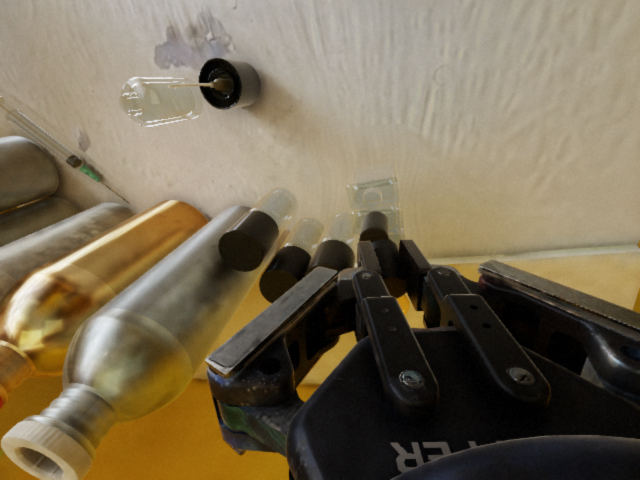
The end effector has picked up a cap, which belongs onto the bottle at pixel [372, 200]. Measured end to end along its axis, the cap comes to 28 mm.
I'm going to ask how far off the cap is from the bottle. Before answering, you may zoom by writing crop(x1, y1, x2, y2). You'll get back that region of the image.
crop(300, 180, 440, 320)
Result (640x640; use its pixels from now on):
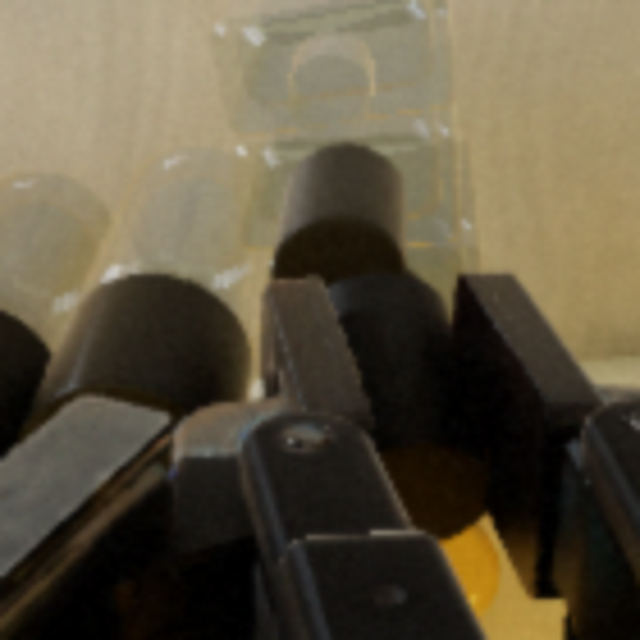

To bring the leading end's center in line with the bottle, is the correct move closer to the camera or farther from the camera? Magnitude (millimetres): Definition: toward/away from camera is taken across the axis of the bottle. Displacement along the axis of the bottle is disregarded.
17 mm closer

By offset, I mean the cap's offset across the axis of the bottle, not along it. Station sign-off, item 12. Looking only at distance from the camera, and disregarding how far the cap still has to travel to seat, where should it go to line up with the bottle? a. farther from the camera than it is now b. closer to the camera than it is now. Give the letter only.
b

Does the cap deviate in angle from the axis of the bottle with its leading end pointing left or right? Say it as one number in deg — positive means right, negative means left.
-12

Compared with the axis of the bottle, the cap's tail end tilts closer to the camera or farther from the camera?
farther

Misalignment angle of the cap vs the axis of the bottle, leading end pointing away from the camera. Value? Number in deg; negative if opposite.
-15

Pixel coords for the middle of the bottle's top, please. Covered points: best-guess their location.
(329, 95)

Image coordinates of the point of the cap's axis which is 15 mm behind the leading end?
(392, 417)

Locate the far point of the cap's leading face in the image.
(362, 379)

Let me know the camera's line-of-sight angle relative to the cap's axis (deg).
46

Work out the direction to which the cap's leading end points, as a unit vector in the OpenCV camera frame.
[-0.01, -0.68, 0.74]

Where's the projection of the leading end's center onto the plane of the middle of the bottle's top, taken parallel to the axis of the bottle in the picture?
(377, 204)

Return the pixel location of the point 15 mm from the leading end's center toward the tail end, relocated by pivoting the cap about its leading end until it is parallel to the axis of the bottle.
(369, 390)
